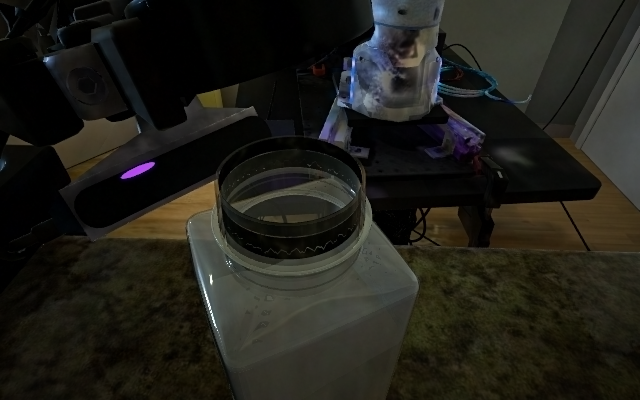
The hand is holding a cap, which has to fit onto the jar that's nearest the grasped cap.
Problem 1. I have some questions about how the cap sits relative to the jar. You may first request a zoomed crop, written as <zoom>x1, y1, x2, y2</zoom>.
<zoom>20, 0, 410, 390</zoom>
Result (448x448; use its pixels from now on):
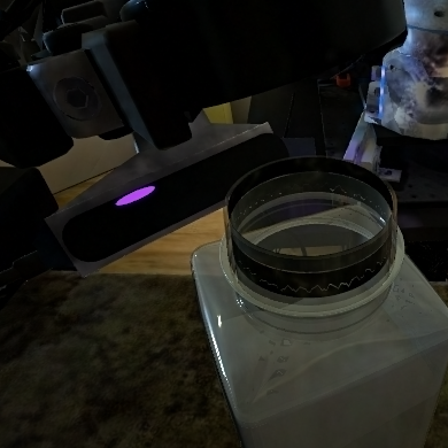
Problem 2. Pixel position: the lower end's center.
(286, 65)
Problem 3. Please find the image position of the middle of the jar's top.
(311, 199)
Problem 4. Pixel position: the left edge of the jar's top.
(222, 204)
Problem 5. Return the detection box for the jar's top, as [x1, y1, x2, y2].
[222, 155, 398, 260]
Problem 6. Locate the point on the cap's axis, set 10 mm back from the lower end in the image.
(269, 17)
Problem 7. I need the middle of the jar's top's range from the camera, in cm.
11.8 cm
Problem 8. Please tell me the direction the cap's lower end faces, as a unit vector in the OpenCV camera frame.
[0.29, 0.83, 0.48]
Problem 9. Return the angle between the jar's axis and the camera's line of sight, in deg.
53.9°
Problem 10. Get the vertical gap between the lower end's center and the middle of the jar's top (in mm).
37.2 mm
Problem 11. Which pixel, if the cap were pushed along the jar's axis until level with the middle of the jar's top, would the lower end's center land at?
(296, 200)
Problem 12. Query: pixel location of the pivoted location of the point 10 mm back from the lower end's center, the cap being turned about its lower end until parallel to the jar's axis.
(282, 16)
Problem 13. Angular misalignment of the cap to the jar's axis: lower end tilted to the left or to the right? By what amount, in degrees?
Right, 16.5°
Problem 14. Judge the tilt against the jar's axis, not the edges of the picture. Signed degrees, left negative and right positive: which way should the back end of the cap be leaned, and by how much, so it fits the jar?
+16.5°
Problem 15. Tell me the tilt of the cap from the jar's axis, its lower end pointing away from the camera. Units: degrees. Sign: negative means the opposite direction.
-12.2
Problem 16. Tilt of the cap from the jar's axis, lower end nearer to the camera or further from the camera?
Nearer
